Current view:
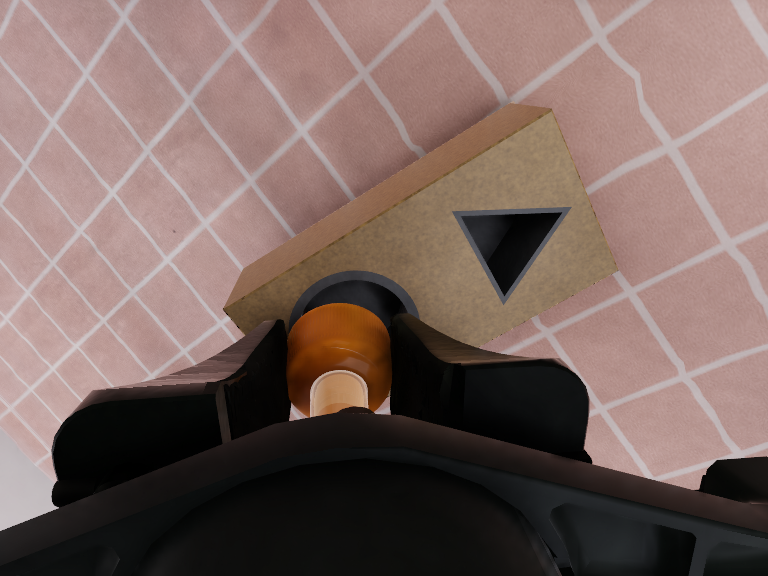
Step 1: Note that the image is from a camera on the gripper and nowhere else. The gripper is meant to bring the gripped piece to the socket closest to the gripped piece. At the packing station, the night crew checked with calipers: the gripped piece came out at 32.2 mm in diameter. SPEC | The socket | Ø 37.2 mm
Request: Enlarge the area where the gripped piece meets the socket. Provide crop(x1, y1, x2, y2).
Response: crop(240, 260, 510, 530)
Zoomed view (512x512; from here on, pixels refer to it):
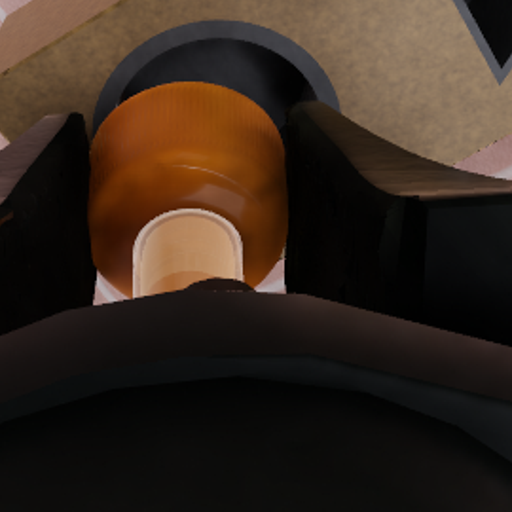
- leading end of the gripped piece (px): (187, 162)
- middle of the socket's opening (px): (218, 136)
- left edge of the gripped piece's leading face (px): (89, 166)
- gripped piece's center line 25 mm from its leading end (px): (186, 262)
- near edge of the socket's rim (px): (216, 38)
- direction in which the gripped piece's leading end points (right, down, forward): [-0.08, -0.46, 0.89]
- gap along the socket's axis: 9.3 mm
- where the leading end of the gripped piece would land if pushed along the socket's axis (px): (187, 136)
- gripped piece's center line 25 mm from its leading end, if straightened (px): (188, 252)

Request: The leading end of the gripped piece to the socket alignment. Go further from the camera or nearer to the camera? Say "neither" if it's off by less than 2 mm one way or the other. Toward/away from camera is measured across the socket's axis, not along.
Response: neither

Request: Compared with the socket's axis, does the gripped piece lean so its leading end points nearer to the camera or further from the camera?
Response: nearer

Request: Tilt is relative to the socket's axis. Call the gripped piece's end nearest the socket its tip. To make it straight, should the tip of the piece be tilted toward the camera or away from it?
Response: The tip should be tilted 4° away from the camera.
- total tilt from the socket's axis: 4 deg
